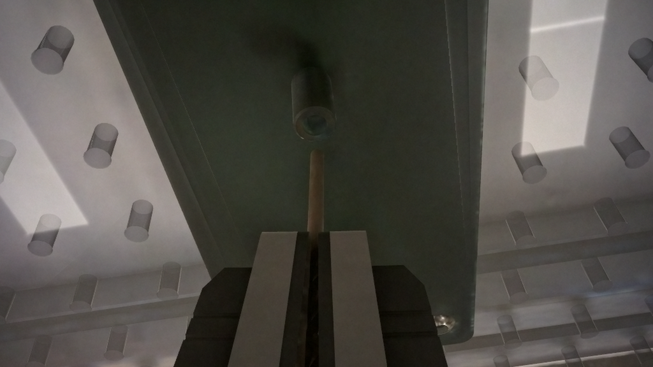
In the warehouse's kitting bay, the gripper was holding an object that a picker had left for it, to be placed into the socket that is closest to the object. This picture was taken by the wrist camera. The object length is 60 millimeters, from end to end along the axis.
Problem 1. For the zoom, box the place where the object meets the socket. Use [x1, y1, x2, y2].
[200, 110, 390, 300]
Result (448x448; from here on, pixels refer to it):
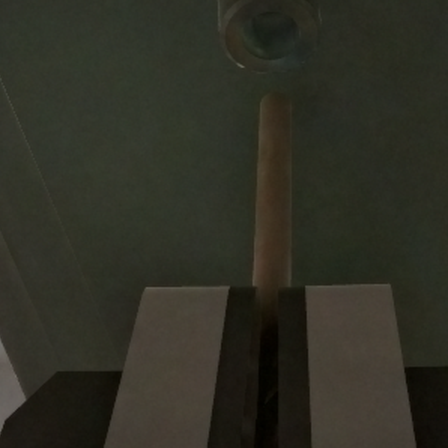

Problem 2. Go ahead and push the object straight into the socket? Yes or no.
No. Tilt the object's rear end 3.5 deg to the right and 7.5 deg away from the viewer, pivoting on its leading end. Shift the object 5 mm toward the viewer. Then slide it straight in.

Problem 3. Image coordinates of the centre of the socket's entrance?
(271, 36)

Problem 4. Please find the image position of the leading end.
(275, 104)

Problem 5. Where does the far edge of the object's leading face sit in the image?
(277, 117)

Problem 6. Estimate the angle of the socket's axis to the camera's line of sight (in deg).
36.2 deg

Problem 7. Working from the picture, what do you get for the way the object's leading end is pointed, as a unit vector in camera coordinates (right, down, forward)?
[0.00, -0.57, 0.82]

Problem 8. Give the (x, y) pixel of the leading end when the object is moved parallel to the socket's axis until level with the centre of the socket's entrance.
(274, 88)

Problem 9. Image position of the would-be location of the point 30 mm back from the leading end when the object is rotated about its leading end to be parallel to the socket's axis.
(304, 402)
